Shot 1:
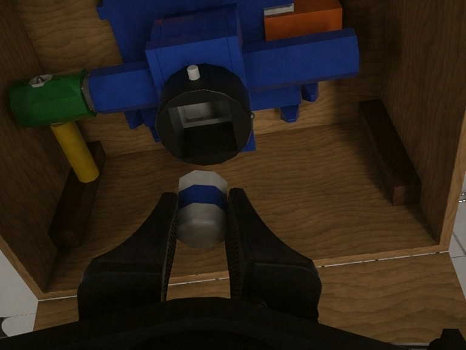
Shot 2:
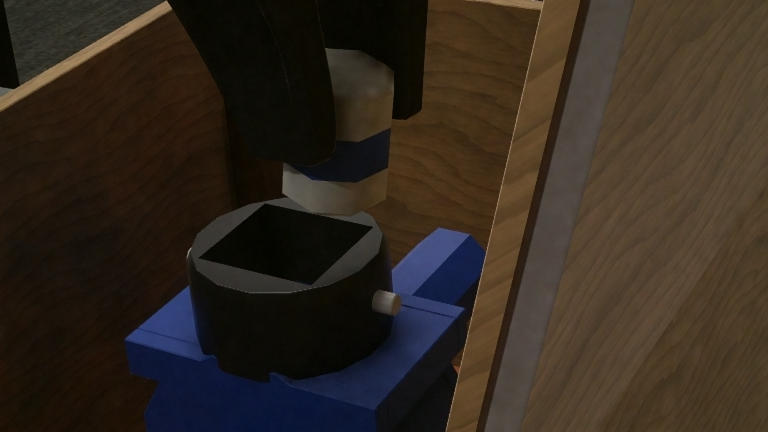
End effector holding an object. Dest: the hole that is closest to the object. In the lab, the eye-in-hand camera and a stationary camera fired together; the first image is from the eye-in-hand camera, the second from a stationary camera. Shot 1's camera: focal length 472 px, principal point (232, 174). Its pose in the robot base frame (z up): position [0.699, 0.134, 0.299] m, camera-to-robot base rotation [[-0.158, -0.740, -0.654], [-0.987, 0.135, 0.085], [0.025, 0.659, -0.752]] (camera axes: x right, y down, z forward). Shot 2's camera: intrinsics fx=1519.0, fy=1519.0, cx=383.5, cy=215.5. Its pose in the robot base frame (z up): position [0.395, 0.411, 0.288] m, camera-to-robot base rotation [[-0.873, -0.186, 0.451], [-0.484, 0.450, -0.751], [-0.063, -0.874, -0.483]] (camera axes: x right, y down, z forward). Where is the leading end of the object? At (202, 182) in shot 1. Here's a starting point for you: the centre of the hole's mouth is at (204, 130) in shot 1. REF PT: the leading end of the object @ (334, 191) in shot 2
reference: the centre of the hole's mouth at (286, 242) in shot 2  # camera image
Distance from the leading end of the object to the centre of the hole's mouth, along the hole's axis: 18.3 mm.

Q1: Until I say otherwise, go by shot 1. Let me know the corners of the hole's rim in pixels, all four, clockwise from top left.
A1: (167, 108), (228, 99), (238, 150), (182, 158)

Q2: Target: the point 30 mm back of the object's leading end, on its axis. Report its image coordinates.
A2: (201, 237)

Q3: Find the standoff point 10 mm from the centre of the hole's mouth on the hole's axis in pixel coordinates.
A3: (203, 143)

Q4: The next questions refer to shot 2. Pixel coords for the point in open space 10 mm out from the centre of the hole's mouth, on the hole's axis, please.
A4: (282, 204)

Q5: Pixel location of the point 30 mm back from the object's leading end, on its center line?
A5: (341, 70)

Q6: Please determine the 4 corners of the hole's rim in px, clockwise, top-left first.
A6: (197, 258), (264, 203), (374, 226), (311, 286)

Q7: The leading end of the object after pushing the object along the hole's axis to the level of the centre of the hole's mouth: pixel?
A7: (341, 264)

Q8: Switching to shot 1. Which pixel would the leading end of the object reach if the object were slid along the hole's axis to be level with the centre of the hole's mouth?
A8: (203, 158)

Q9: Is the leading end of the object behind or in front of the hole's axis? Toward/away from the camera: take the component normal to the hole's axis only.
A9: Behind

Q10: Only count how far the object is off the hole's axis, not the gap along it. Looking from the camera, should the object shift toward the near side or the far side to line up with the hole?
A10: Near side

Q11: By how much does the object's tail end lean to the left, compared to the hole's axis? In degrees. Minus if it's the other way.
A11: -0.4

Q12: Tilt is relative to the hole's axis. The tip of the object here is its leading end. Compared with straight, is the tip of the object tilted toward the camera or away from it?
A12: The tip is tilted 9.3° toward the camera.

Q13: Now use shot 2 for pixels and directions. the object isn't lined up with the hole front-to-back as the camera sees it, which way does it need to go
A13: back, away from the camera

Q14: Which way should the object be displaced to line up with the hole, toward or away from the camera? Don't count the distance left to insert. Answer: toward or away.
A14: away
